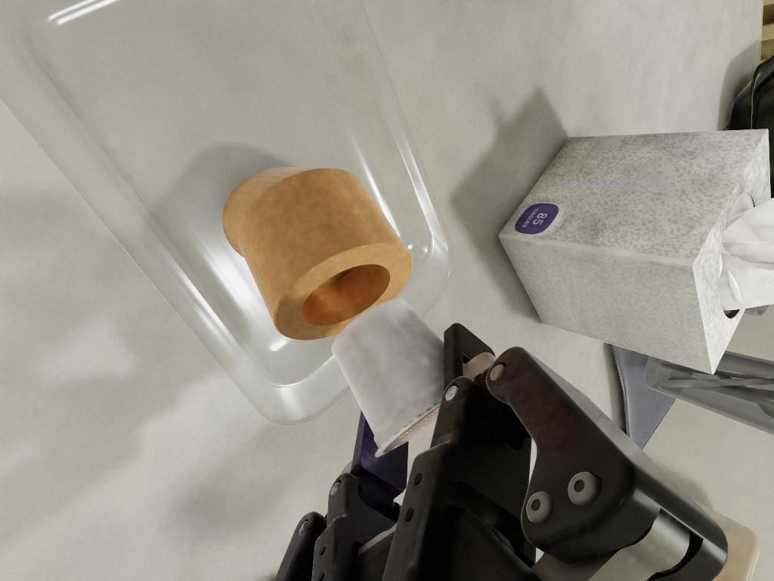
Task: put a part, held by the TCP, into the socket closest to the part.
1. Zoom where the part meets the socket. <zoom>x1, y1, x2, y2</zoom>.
<zoom>190, 200, 500, 510</zoom>
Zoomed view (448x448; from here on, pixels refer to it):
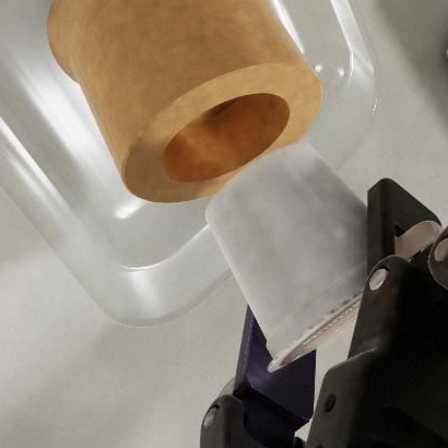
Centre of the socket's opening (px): (227, 140)
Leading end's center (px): (259, 183)
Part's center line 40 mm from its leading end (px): (342, 303)
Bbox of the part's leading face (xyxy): [204, 141, 312, 222]
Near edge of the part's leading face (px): (249, 163)
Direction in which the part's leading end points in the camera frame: [-0.55, -0.76, 0.35]
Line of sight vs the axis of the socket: 62 degrees
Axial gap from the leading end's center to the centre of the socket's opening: 17.1 mm
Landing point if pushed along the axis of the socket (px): (233, 136)
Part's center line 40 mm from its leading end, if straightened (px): (329, 309)
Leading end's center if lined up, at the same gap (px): (253, 187)
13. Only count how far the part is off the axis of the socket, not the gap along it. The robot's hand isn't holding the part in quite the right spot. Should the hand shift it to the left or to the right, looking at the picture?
It should shift it to the left.
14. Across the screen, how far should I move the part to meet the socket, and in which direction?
2.1 mm to the left
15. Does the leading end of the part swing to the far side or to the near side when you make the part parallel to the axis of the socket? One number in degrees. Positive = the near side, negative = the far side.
-5
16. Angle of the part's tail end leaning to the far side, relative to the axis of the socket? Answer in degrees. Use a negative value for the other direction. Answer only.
5
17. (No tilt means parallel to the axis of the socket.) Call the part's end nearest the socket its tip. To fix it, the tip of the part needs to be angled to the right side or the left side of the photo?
It needs to be angled to the right side.
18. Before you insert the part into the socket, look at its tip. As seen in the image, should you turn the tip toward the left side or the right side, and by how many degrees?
The right side, 5 degrees
